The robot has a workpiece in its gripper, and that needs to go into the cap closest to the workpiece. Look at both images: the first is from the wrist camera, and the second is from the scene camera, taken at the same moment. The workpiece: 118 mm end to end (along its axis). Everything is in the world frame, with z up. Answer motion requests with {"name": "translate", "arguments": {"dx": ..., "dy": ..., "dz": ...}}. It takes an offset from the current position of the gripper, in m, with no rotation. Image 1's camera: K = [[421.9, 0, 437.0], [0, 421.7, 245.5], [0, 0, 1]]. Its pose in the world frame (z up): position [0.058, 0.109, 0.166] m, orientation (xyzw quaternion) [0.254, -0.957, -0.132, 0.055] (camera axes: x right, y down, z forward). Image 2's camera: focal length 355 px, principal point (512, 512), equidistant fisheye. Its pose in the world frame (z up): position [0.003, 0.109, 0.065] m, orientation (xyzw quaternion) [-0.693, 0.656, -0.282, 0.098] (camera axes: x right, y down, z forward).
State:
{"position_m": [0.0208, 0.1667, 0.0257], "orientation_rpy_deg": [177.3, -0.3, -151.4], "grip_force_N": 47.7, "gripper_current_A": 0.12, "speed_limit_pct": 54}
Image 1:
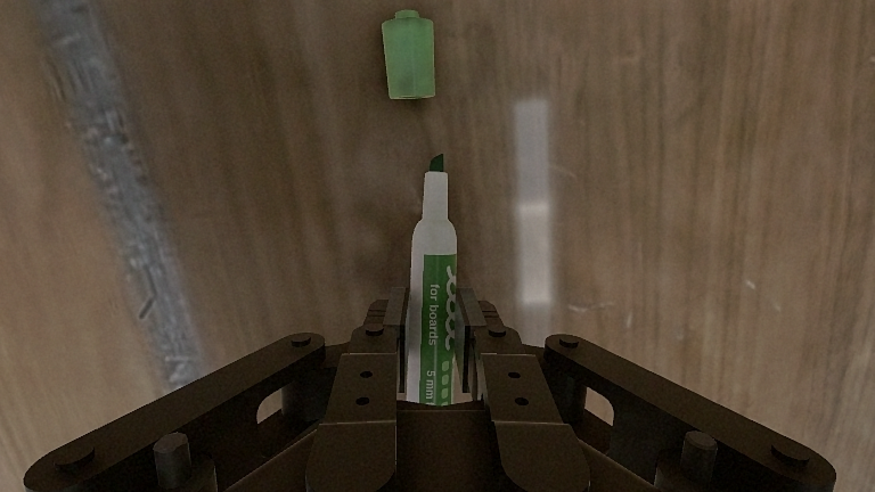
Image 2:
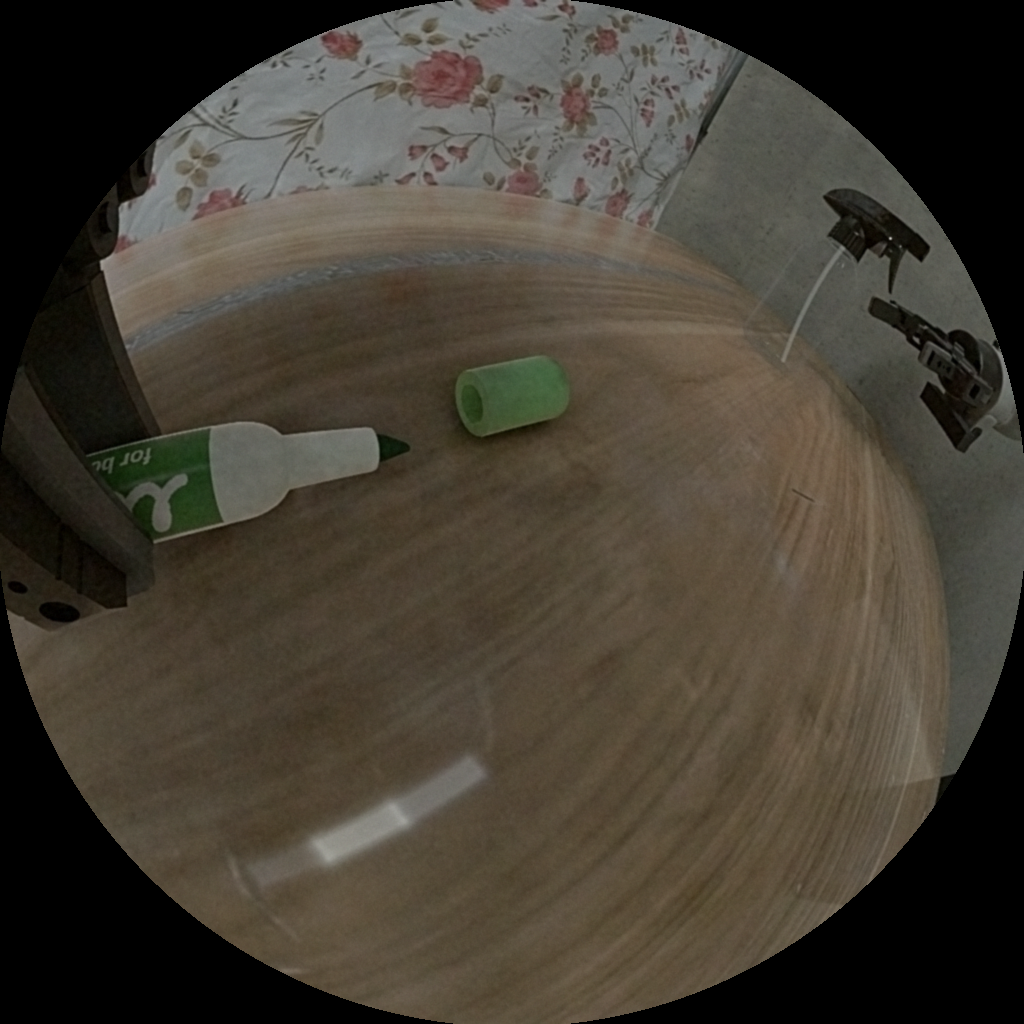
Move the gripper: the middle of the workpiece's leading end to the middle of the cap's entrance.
{"name": "translate", "arguments": {"dx": 0.0175, "dy": -0.0118, "dz": -0.0026}}
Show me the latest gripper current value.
0.12 A
